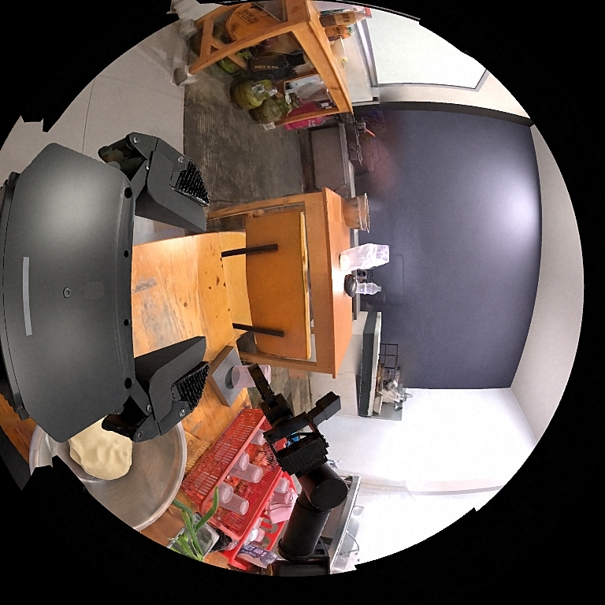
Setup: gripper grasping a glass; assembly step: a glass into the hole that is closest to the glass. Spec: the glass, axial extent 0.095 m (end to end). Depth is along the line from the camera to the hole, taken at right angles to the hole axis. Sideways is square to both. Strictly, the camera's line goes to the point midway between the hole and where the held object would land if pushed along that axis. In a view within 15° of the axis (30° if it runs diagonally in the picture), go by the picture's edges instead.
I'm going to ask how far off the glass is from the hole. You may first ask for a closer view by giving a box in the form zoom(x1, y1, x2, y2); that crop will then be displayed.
zoom(200, 340, 300, 440)
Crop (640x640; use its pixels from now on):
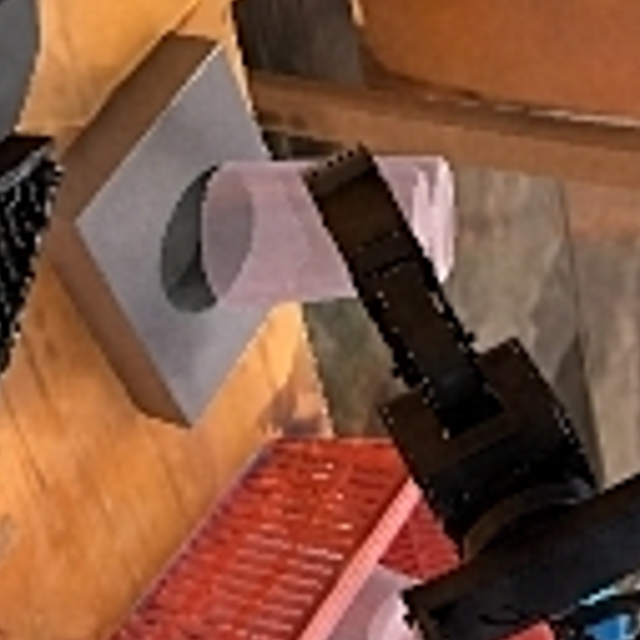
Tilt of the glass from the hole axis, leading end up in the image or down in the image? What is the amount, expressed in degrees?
15° down
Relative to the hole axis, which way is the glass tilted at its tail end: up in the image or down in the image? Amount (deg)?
15° up
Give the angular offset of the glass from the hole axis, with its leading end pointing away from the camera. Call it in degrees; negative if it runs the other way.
-11
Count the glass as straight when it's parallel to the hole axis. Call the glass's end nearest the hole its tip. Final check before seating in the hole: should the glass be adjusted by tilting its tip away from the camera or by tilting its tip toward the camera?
It should be adjusted by tilting its tip 11° away from the camera.
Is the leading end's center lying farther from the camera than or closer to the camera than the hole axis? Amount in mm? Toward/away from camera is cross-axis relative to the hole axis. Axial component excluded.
Unclear from this view: somewhere between 12.0 mm closer and 3.0 mm farther. A closer look or another angle would help.
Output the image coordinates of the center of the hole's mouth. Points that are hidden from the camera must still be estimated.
(209, 239)
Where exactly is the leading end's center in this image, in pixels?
(228, 235)
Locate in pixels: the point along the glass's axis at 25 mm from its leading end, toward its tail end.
(284, 232)
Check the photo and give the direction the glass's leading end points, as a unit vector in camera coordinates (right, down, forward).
[-0.99, 0.14, 0.07]
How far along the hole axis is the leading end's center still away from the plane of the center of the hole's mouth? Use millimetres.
Hard to tell from this far: about 0 to 20 mm. A closer look would settle it.
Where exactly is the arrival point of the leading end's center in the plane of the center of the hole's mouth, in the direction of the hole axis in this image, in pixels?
(204, 229)
